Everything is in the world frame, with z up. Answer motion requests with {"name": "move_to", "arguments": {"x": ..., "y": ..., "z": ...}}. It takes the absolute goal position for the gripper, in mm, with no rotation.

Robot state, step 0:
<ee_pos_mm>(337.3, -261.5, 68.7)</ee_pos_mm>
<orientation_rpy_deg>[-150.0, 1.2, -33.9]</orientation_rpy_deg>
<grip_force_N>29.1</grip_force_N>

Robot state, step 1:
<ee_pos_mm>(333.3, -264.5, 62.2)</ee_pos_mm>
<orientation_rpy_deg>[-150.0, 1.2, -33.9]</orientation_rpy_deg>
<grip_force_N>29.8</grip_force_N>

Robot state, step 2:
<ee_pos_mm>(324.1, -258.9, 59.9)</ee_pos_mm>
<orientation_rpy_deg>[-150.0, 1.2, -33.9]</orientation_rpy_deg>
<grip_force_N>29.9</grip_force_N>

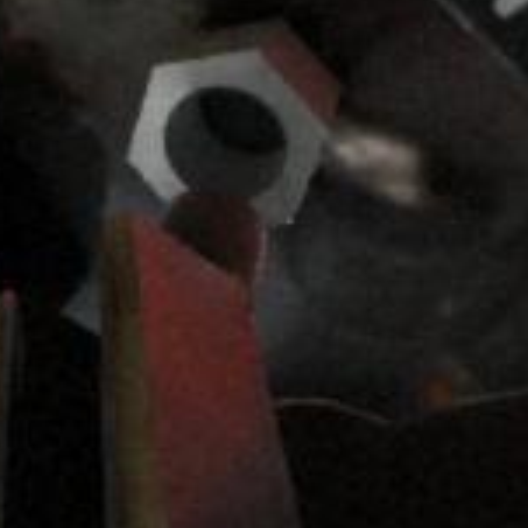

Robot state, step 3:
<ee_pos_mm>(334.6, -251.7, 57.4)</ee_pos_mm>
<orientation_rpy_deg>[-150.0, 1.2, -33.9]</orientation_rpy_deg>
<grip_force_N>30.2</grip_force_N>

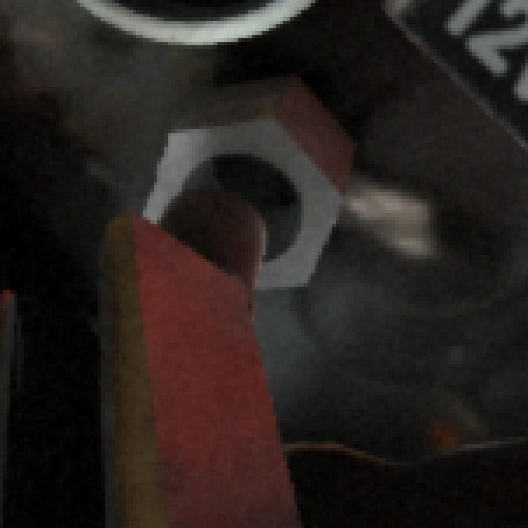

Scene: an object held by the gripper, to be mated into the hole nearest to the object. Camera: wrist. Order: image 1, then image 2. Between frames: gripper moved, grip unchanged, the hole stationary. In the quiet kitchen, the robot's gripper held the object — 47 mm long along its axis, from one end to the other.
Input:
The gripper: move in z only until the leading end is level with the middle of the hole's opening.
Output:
{"name": "move_to", "arguments": {"x": 334.6, "y": -251.7, "z": 47.3}}
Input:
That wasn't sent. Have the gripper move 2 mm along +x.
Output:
{"name": "move_to", "arguments": {"x": 336.6, "y": -251.7, "z": 57.4}}
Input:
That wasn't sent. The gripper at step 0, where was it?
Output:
(337.3, -261.5, 68.7)
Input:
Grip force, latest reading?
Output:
30.2 N
